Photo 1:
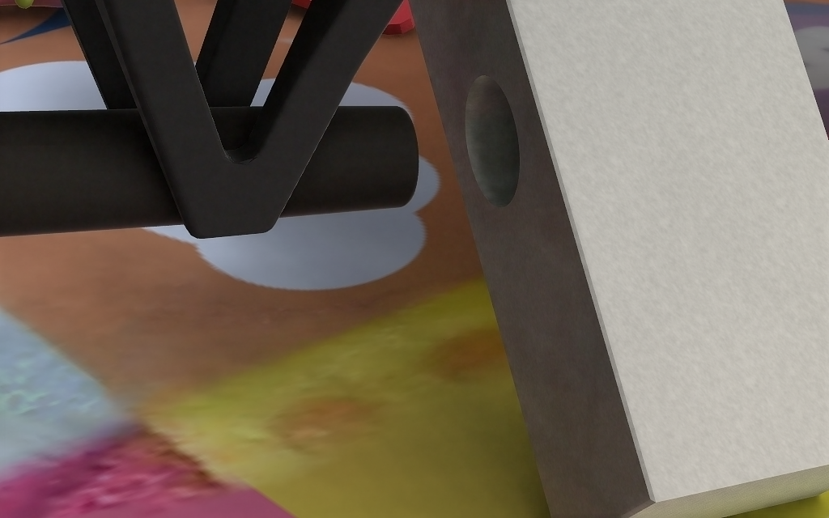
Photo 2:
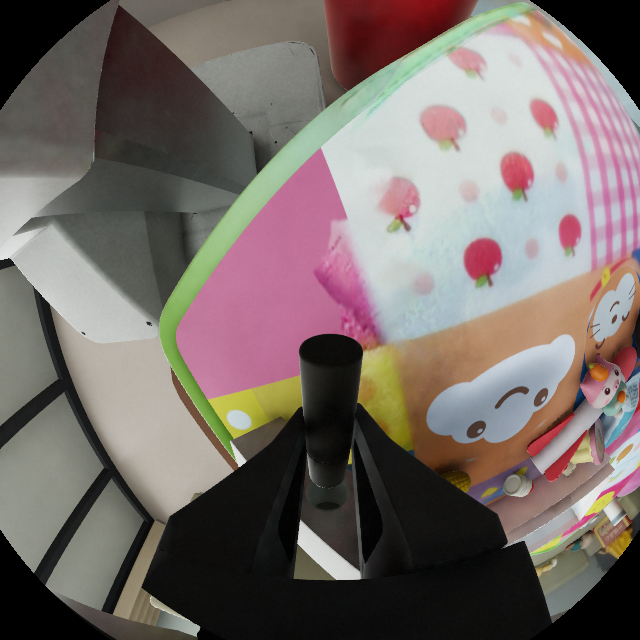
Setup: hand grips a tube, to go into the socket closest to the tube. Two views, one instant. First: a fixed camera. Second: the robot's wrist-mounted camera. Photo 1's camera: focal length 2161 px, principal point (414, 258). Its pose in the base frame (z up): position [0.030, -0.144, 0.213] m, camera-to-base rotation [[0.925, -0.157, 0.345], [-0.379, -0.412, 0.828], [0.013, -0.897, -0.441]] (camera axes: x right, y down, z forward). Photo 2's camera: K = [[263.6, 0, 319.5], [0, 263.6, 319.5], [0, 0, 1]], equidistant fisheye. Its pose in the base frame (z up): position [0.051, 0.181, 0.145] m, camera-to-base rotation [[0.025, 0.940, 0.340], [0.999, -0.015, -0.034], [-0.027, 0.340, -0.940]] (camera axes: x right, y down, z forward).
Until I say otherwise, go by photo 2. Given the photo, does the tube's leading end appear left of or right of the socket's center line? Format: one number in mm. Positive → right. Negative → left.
0
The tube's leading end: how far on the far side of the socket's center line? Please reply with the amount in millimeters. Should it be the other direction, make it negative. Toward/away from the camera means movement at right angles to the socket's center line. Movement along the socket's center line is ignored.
0
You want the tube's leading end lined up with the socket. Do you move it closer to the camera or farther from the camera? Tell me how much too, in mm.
0 mm
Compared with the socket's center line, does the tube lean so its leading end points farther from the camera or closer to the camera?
farther
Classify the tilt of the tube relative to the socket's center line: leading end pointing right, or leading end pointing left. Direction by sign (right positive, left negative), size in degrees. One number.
-1
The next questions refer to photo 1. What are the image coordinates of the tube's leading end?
(401, 156)
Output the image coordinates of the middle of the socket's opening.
(491, 141)
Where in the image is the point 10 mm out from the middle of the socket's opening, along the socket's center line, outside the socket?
(440, 149)
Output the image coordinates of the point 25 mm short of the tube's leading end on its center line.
(266, 162)
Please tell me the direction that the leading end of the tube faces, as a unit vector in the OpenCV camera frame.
[0.93, -0.06, 0.37]
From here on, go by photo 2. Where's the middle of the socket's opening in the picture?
(327, 492)
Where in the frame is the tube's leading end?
(327, 473)
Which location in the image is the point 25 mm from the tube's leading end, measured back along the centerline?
(328, 444)
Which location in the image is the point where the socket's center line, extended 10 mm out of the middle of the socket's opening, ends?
(327, 482)
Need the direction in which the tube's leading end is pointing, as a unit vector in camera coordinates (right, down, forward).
[0.00, 0.90, 0.43]
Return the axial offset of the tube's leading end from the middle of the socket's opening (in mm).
17
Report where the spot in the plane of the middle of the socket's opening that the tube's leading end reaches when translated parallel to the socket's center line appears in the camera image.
(327, 491)
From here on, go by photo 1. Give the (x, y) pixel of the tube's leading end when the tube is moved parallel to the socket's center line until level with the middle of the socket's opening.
(491, 142)
